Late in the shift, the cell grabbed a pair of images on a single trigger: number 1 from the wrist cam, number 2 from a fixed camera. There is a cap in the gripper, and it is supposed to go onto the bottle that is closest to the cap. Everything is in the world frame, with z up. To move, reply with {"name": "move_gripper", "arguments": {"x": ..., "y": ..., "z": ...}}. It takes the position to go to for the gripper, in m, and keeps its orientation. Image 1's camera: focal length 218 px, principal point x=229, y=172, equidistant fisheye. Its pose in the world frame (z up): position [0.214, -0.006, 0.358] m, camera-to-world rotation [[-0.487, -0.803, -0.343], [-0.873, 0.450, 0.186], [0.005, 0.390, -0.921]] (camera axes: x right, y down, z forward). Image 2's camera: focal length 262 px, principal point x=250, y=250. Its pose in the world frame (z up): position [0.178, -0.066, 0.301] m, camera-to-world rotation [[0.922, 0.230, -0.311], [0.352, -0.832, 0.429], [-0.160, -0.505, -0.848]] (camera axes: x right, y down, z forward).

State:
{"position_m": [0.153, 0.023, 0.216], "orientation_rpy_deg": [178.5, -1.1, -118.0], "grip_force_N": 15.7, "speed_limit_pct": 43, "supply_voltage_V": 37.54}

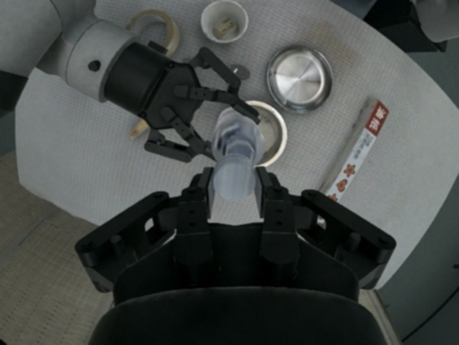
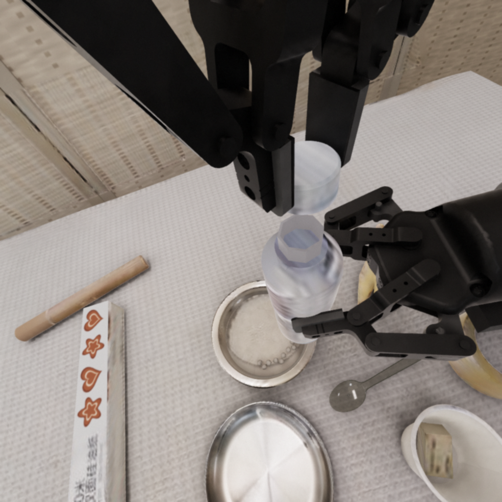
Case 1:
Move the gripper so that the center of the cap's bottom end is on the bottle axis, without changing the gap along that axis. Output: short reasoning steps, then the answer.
Now at [0.153, 0.023, 0.216]
Move by [0.000, -0.007, 0.000]
x: 0.153 + 0.000 = 0.153
y: 0.023 - 0.007 = 0.016
z: 0.216 + 0.000 = 0.216
Answer: {"name": "move_gripper", "arguments": {"x": 0.153, "y": 0.016, "z": 0.216}}
